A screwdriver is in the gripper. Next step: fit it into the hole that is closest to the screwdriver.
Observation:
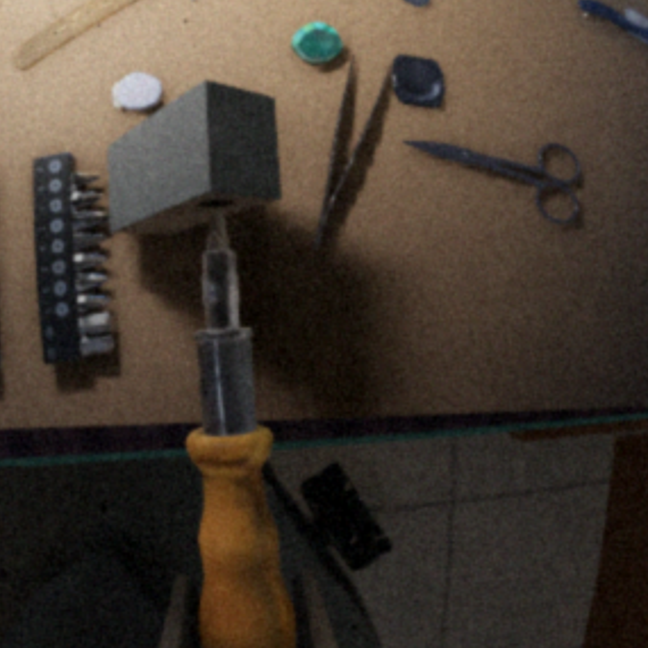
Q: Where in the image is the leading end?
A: (216, 207)
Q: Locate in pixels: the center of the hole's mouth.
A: (216, 203)
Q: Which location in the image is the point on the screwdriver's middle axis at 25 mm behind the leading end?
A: (220, 286)
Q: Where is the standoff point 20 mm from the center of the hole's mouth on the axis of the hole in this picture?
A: (219, 265)
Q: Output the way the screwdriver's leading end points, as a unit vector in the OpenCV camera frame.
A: [-0.05, -0.98, -0.20]
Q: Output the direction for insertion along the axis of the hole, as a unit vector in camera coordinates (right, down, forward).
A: [-0.07, -0.98, -0.19]
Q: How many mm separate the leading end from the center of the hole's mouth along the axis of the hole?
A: 1.8 mm
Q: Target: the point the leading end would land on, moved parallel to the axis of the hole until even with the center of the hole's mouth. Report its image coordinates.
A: (216, 202)
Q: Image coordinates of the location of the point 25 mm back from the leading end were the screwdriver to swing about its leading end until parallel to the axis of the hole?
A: (221, 286)
